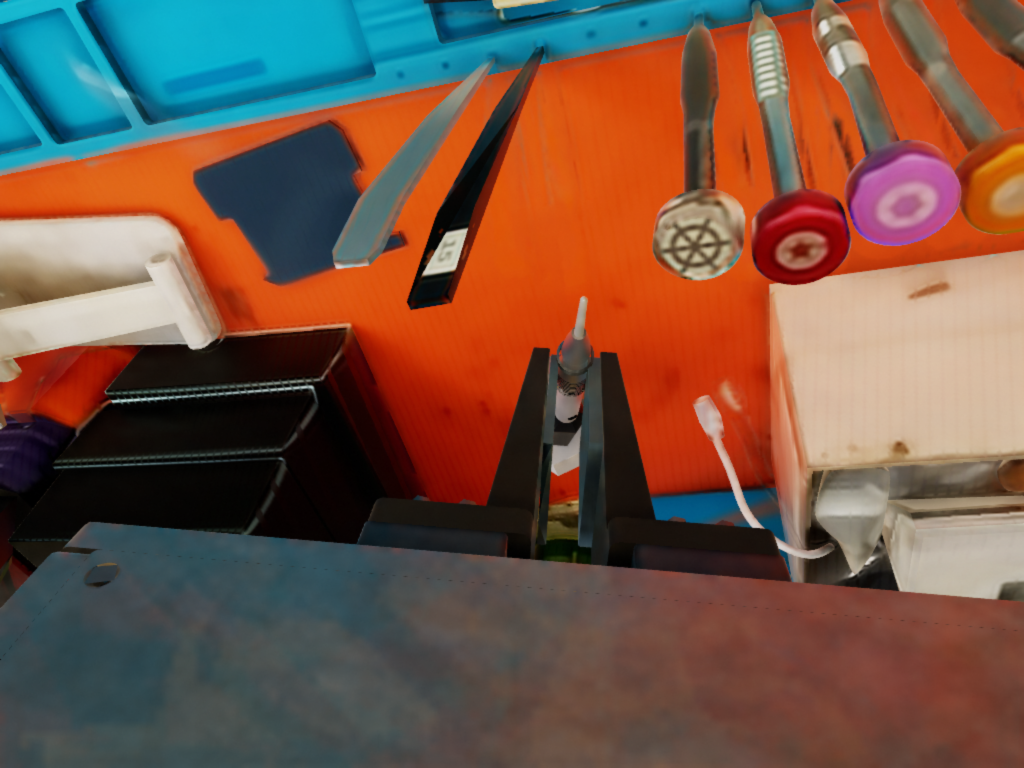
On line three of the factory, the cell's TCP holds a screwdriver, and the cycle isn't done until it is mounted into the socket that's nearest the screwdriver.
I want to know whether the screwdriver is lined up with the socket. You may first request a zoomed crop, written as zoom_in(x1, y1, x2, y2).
zoom_in(500, 330, 630, 460)
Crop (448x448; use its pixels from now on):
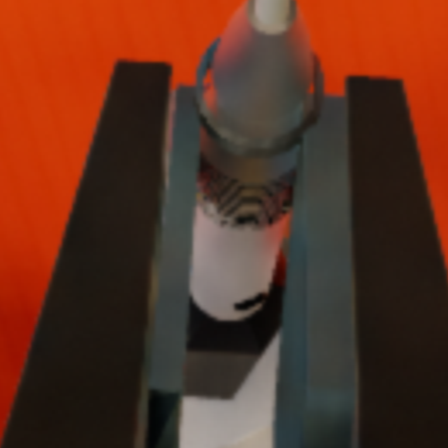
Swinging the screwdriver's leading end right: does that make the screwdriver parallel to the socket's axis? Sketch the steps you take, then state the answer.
Leading end at (227, 292)
50 mm back along its center line: (243, 190)
If it were straight, that would be at (189, 153)
The difference has a component of 52.9 px right
At about 11.92 px/mm, that's 52.9 / 11.92 = 4.4 mm
Its back end leans asin(4.4 / 50) = 5° that way, so its leading end points left
Answer: yes
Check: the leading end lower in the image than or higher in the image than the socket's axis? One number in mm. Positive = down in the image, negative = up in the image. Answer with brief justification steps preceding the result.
Leading end at (227, 292), socket at (194, 322)
Gap along the axis ≈ 2.5 mm
Pushed straight in, it lands at (229, 298)
Its miss has a component of 23.5 px up in the image
Scale that way ≈ 9.27 px/mm
Offset = 23.5 / 9.27 = 2.5 mm
Answer: -2.5
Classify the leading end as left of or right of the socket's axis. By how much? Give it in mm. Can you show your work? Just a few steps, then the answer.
Leading end at (227, 292), socket at (194, 322)
Gap along the axis ≈ 2.5 mm
Pushed straight in, it lands at (229, 298)
Its miss has a component of 35.0 px right
Scale that way ≈ 9.51 px/mm
Offset = 35.0 / 9.51 = 3.7 mm
Answer: right, 3.7 mm
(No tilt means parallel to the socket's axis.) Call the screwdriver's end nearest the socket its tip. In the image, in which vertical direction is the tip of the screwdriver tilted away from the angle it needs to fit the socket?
Up
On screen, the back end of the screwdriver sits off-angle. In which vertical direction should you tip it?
Up
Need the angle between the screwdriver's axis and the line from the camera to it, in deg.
10 deg
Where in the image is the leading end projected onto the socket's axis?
(192, 317)
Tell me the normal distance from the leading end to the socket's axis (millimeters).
4.5 mm
